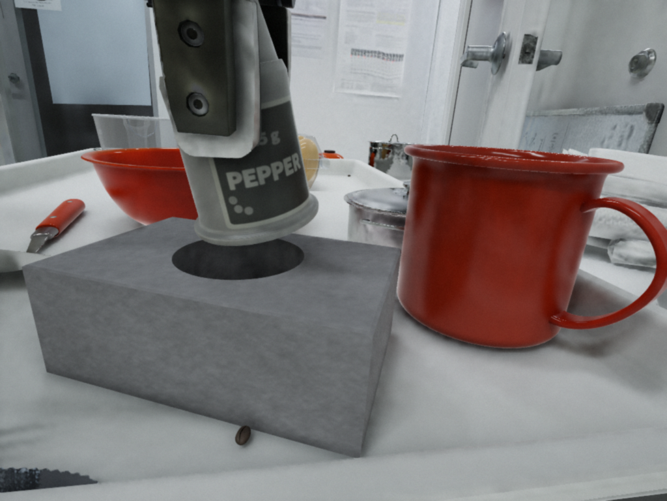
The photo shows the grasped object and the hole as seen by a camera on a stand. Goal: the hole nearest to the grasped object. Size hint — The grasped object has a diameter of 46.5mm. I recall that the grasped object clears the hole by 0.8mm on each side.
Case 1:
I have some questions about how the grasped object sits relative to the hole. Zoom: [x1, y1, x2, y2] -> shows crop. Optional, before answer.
[100, 110, 440, 450]
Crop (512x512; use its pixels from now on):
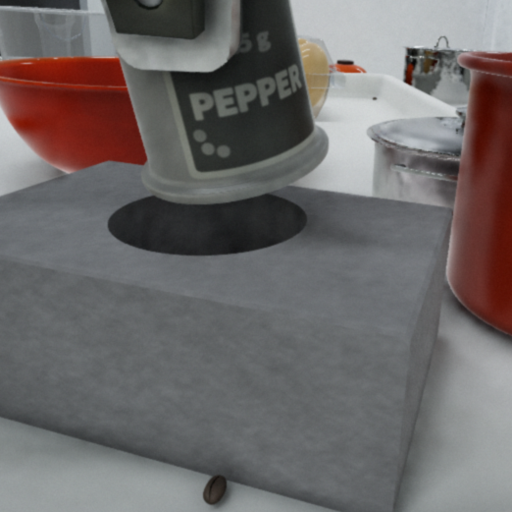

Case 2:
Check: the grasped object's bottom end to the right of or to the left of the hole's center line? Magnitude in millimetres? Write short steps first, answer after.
Bottom at x=238, y=161, hole at x=211, y=216
Gap along the axis ≈ 13.6 mm
Pushed straight in, it lands at x=239, y=212
Its miss has a component of 27.6 px to the right
Scale that way ≈ 4.01 px/mm
Offset = 27.6 / 4.01 = 6.9 mm
=> Right, 6.9 mm

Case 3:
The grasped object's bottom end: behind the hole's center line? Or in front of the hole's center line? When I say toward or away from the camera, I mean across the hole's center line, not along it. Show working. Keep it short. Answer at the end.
Bottom at x=238, y=161, hole at x=211, y=216
Gap along the axis ≈ 13.6 mm
Pushed straight in, it lands at x=239, y=212
Its miss has a component of 4.1 px away from the viewer
Scale that way ≈ 1.32 px/mm
Offset = 4.1 / 1.32 = 3.1 mm
=> Behind

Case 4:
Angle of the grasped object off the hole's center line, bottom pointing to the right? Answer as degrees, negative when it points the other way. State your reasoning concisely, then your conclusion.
Bottom at x=238, y=161
20 mm back along its center line: x=219, y=83
If it were straight, that would be at x=237, y=79
The difference has a component of 18.3 px to the left
At about 4.33 px/mm, that's 18.3 / 4.33 = 4.2 mm
Its upper end leans asin(4.2 / 20) = 12° that way, so its bottom points to the right
=> +12

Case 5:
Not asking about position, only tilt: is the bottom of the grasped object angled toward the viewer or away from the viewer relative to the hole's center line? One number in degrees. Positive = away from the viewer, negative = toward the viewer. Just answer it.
+8
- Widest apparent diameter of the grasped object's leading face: 188 px
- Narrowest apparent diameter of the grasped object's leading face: 71 px
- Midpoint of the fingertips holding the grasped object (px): x=216, y=38
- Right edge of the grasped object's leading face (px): x=328, y=143
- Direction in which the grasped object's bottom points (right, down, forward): [0.12, 0.86, 0.49]
